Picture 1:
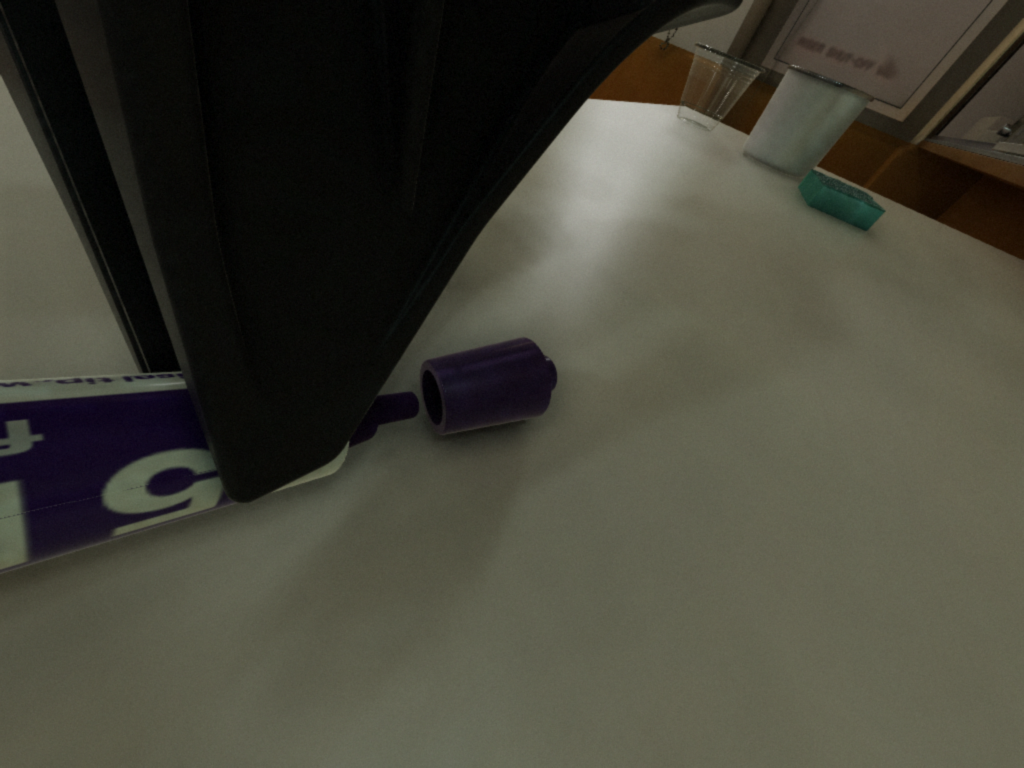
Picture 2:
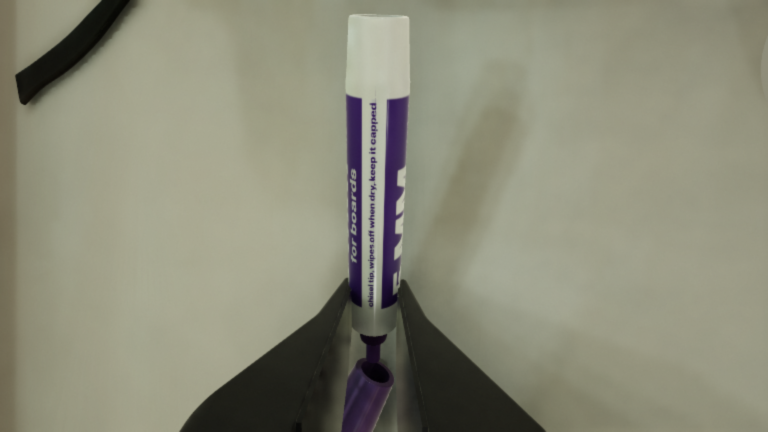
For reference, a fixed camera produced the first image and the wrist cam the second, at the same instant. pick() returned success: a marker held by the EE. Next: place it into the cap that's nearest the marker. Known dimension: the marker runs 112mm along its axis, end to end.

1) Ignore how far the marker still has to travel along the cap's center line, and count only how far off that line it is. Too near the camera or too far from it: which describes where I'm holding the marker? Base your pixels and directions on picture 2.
Too near the camera.
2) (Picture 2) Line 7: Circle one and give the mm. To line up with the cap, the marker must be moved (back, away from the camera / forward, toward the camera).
Back, away from the camera, 1.2 mm
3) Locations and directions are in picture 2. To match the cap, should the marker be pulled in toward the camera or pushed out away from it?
Pushed out
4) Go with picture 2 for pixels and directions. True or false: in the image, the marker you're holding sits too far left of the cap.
True
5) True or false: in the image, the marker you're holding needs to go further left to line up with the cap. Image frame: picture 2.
False
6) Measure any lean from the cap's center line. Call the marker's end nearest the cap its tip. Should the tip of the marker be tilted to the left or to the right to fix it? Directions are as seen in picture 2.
The tip should be tilted to the left.
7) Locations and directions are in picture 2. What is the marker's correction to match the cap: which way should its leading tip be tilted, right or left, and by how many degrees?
Left, 19 degrees
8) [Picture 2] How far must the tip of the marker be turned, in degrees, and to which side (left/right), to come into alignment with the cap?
19 degrees, left
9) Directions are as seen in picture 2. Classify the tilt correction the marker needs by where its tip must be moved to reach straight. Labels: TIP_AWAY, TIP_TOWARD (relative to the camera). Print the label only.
TIP_TOWARD
